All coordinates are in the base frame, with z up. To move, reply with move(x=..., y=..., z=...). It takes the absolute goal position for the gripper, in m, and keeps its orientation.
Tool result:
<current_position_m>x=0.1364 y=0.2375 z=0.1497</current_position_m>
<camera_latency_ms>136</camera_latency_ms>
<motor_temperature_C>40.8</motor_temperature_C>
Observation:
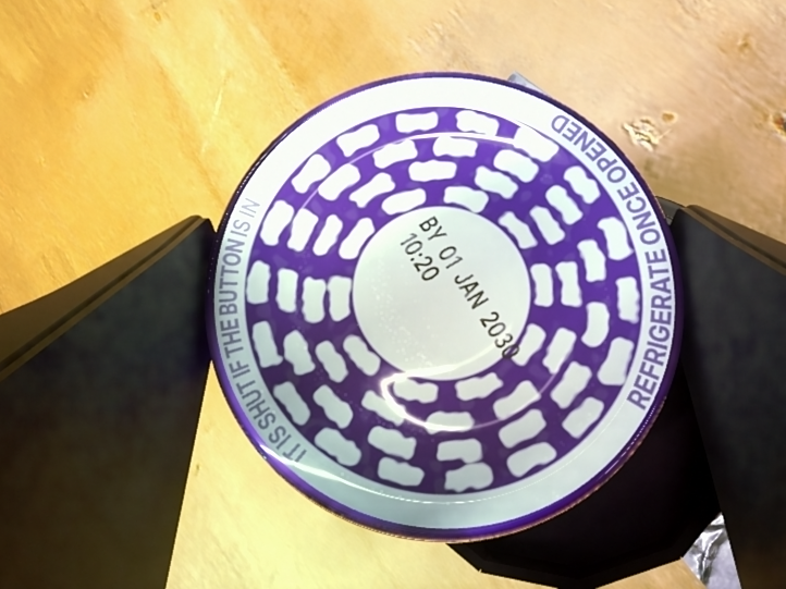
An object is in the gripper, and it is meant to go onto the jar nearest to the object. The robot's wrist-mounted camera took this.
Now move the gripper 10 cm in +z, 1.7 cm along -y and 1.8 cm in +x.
move(x=0.1544, y=0.2205, z=0.2497)
